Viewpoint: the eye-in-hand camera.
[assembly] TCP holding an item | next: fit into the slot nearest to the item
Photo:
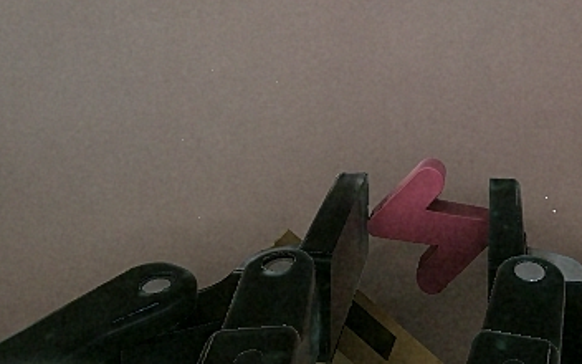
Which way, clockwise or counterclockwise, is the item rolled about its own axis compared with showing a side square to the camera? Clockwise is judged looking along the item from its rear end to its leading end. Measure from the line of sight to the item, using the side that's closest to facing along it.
counterclockwise
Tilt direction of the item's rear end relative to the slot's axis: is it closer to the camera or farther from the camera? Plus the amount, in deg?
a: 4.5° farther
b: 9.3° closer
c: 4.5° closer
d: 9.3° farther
a
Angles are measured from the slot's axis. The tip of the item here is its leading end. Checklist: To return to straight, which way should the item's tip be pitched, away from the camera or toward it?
The tip should be pitched 4.5° away from the camera.
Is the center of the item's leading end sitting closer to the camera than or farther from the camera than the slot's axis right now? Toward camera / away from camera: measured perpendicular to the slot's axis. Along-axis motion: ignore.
farther
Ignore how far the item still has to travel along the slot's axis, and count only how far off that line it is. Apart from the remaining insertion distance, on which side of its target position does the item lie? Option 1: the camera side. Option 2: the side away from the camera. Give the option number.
2
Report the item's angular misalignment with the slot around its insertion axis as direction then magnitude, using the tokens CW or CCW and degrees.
CCW 2.5
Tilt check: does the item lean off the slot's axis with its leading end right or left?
left
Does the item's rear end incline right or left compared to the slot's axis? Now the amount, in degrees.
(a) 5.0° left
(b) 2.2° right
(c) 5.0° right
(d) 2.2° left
c
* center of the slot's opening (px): [350, 313]
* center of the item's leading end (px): [398, 257]
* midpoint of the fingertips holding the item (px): [433, 221]
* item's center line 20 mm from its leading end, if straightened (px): [450, 194]
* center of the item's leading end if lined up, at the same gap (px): [387, 268]
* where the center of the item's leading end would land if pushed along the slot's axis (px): [363, 299]
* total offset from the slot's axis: 7.6 mm
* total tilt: 6.7°
